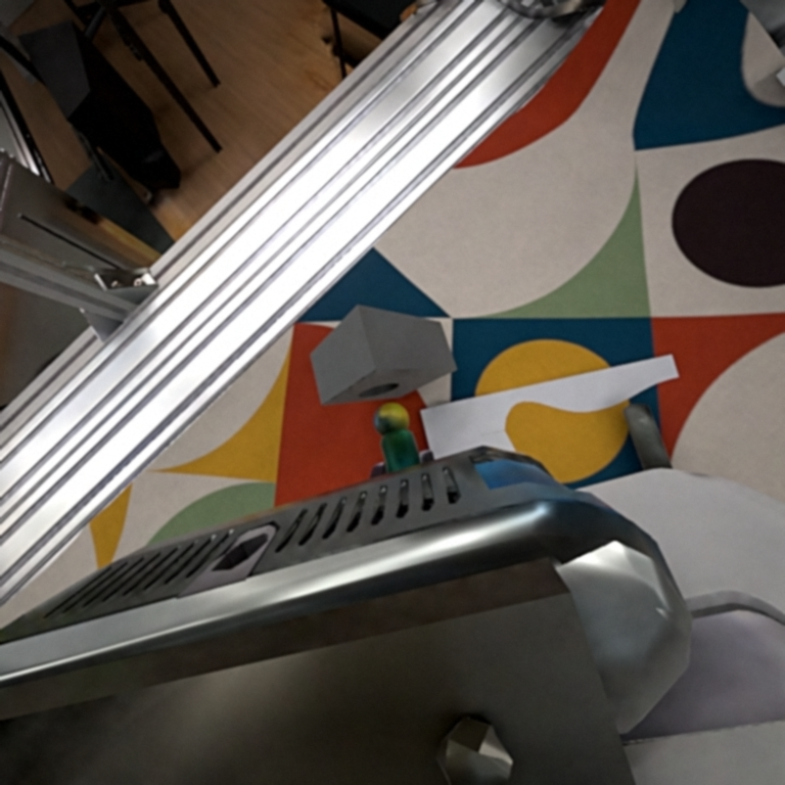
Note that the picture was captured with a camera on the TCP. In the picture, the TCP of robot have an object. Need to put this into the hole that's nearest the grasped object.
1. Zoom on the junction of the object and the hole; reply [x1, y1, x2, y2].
[320, 360, 440, 480]
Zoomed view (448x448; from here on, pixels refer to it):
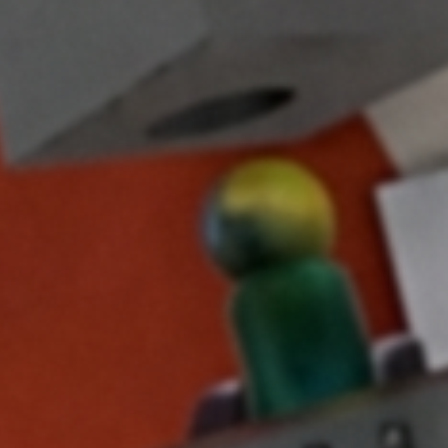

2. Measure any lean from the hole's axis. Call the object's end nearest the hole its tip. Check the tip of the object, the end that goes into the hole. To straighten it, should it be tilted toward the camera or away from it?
Toward the camera

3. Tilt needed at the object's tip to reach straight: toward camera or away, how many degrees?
Toward, 7°

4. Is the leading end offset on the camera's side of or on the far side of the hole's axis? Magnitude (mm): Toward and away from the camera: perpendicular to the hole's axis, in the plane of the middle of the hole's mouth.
Hard to tell from this view: probably between 3.0 mm to the camera's side and 12.0 mm to the far side. I'd look again from closer, or from another side.

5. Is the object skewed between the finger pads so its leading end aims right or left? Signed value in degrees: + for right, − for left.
-1

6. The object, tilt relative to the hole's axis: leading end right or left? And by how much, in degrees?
left, 1 degree

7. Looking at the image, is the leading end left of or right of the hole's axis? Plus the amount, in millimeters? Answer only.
right, 2.7 mm

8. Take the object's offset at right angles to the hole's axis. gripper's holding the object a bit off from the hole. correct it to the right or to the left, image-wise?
to the left

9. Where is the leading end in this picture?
(248, 164)

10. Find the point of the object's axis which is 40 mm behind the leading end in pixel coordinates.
(307, 361)

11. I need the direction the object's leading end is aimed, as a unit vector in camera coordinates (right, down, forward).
[-0.28, -0.91, 0.31]

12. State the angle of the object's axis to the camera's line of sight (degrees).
74 degrees

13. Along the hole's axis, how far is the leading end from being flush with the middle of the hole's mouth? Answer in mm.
11.3 mm

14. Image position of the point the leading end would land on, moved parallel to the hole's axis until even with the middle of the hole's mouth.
(234, 111)

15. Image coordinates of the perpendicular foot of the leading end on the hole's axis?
(235, 167)

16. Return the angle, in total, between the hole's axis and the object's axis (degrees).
7 degrees
